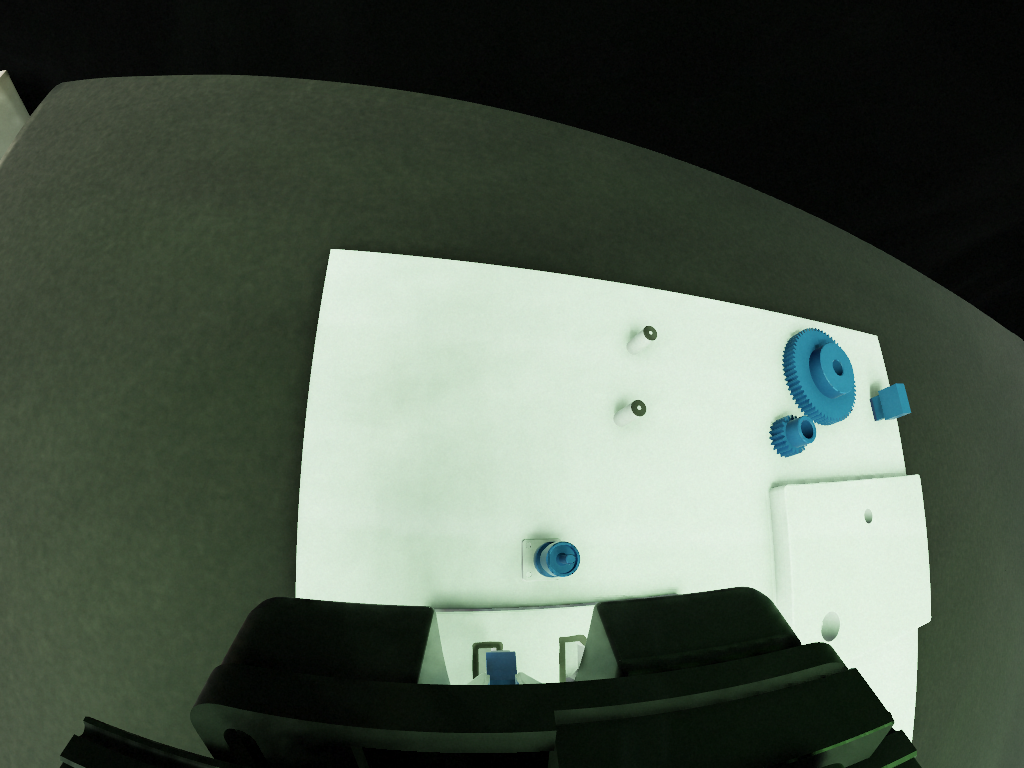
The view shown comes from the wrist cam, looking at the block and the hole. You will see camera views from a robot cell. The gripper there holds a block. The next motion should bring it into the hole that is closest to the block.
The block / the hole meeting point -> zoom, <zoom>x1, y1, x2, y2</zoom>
<zoom>450, 600, 560, 710</zoom>
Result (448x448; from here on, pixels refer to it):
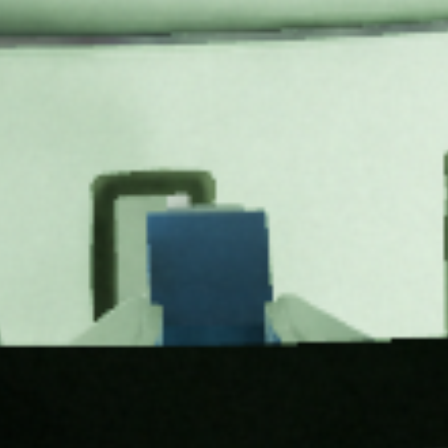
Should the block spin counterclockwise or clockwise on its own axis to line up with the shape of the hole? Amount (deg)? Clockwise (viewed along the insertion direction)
Clockwise, 1°
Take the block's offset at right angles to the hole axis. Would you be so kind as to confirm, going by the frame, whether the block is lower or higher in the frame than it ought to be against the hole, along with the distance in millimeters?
Higher, 3.8 mm
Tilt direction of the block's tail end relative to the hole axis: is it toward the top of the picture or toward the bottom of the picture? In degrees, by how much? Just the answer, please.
0°
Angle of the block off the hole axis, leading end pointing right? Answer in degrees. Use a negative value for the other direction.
12
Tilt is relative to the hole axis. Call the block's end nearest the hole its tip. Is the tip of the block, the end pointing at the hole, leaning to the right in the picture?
Yes
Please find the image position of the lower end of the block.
(207, 307)
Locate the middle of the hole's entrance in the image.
(154, 289)
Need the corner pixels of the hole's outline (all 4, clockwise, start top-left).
(115, 196), (191, 193), (194, 380), (118, 384)
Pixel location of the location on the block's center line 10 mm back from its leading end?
(210, 334)
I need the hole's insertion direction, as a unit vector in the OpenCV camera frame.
[-0.25, 0.33, 0.91]
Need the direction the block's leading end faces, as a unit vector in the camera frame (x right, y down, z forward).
[-0.04, 0.33, 0.94]
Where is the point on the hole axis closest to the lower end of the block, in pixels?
(214, 348)
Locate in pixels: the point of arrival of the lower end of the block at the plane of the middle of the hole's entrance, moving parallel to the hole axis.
(148, 253)
